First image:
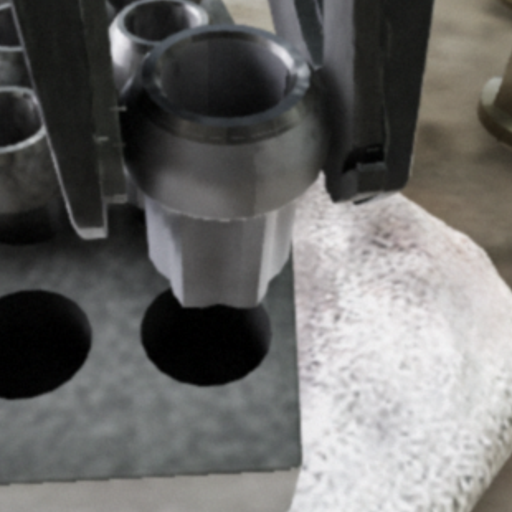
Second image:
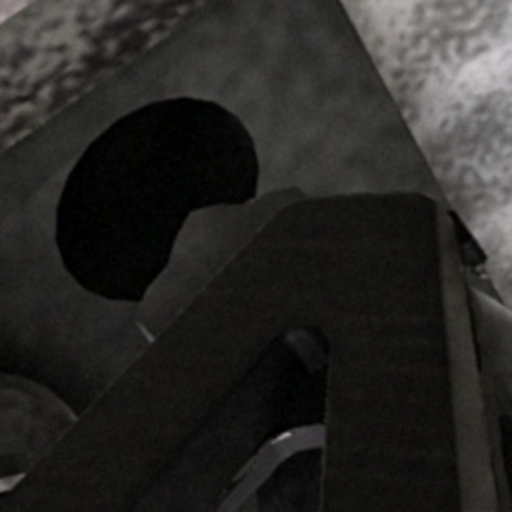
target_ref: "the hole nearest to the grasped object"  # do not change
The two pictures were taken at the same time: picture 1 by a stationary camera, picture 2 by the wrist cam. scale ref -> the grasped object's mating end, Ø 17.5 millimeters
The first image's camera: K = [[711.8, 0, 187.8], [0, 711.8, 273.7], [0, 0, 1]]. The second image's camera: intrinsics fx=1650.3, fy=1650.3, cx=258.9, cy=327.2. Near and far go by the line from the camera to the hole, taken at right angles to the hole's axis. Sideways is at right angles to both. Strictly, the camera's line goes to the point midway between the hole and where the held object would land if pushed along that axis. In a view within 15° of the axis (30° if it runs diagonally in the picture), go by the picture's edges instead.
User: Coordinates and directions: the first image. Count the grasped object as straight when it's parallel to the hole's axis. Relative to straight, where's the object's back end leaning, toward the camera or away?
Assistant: It's leaning toward the camera.
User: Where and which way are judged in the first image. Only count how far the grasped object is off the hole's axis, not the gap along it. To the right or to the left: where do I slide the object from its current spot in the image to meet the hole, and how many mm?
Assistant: To the left, 1.5 mm
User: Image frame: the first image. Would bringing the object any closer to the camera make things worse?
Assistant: No
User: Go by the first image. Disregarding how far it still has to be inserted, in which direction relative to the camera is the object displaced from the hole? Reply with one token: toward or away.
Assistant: away
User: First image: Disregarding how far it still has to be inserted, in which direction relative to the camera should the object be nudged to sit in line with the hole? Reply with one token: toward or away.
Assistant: toward
